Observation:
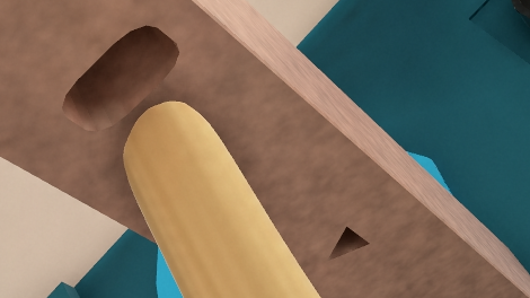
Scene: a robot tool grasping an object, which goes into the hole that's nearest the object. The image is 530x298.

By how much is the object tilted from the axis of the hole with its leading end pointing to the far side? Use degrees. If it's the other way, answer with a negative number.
0.5
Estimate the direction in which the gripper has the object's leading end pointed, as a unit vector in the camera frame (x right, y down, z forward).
[-0.35, -0.68, 0.65]
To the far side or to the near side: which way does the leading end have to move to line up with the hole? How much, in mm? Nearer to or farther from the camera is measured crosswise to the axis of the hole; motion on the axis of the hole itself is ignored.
Near side, 2.8 mm
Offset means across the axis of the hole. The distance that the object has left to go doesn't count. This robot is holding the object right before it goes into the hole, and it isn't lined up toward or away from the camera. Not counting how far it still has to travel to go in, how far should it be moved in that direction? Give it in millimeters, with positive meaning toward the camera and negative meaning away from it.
+2.8 mm
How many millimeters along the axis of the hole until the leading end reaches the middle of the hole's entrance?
4.1 mm
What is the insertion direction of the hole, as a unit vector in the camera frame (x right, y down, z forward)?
[-0.34, -0.69, 0.64]
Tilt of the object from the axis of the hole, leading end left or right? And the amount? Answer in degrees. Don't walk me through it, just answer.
Left, 0.5 degrees
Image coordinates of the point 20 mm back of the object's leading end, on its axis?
[223, 253]
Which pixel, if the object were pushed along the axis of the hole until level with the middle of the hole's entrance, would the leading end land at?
[137, 94]
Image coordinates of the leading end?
[149, 118]
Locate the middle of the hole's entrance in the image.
[120, 80]
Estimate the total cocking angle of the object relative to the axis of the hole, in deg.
0.7 degrees
